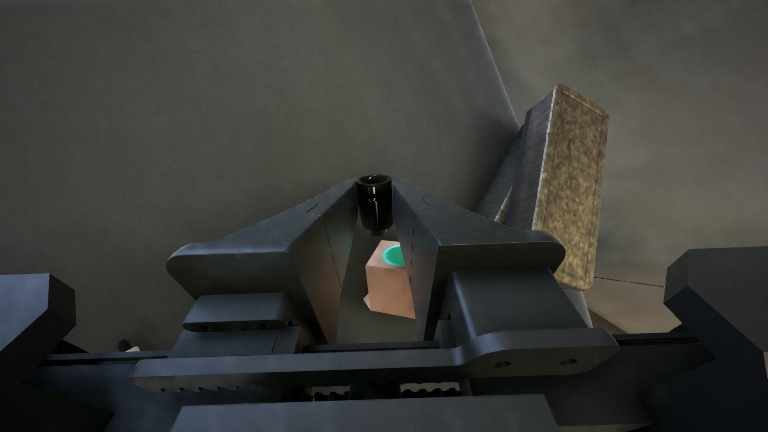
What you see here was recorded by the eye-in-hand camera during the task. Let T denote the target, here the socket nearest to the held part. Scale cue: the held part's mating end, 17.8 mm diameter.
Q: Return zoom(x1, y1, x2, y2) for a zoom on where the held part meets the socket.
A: zoom(310, 160, 450, 300)
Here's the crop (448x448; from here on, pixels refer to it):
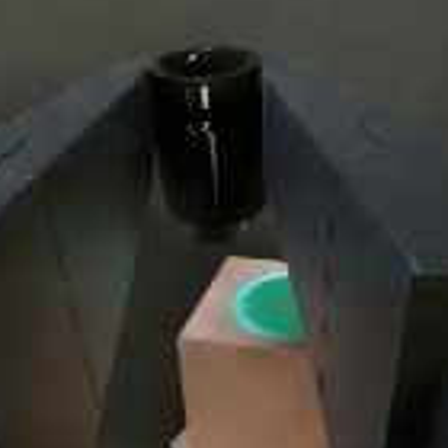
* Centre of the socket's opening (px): (293, 302)
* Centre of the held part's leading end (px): (218, 231)
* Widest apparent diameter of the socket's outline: 103 px
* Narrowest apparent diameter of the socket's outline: 57 px
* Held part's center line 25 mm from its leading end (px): (207, 89)
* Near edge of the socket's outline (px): (298, 333)
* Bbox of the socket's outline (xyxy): [242, 276, 345, 333]
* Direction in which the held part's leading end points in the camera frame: [0.06, 0.90, 0.42]
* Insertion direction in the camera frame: [0.07, 0.91, 0.40]
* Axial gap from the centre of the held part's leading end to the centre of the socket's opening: 17 mm
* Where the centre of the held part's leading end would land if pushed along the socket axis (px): (225, 315)
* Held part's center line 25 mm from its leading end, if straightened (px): (205, 88)
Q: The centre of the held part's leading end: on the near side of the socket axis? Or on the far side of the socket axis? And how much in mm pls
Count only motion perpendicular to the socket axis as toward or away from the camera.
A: Near side, 3 mm
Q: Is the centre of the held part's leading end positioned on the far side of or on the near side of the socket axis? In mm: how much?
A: Near side, 3 mm
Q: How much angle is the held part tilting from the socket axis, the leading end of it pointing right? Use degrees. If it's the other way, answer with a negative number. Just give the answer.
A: 0
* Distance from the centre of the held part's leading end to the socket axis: 13 mm
